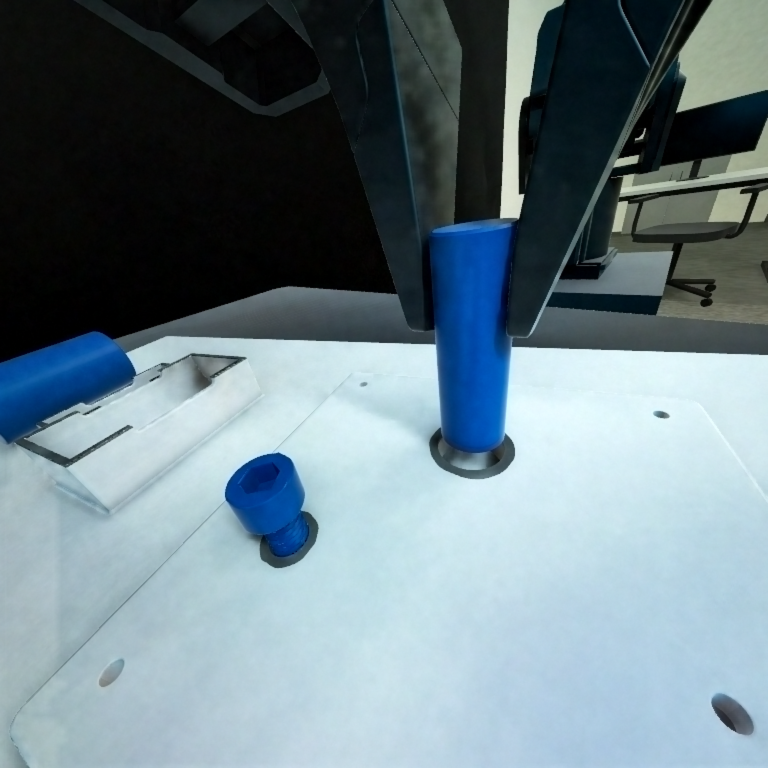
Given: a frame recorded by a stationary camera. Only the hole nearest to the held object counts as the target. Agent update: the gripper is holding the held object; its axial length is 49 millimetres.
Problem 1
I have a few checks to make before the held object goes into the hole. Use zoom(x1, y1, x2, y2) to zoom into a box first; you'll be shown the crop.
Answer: zoom(230, 160, 640, 570)
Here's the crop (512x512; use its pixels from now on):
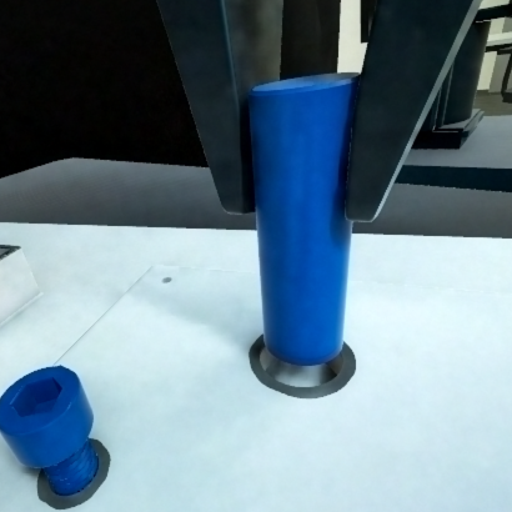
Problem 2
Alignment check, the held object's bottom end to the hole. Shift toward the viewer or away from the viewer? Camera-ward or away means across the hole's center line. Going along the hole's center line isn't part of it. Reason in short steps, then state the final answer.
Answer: Lower end at [302, 340], hole at [300, 356]
Gap along the axis ≈ 3.0 mm
Pushed straight in, it lands at [302, 351]
Its miss has a component of 5.5 px away from the viewer
Scale that way ≈ 3.21 px/mm
Offset = 5.5 / 3.21 = 1.7 mm
Answer: Toward
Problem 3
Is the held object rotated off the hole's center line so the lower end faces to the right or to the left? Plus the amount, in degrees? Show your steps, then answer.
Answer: Lower end at [302, 340]
30 mm back along its center line: [302, 208]
If it were straight, that would be at [301, 207]
The difference has a component of 0.8 px to the right
At about 6.08 px/mm, that's 0.8 / 6.08 = 0.1 mm
Its upper end leans asin(0.1 / 30) = 0° that way
Answer: 0°
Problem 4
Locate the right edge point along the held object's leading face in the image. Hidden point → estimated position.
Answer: [342, 342]
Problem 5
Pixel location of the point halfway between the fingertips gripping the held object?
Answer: [309, 215]
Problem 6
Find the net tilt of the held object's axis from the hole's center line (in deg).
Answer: 0°
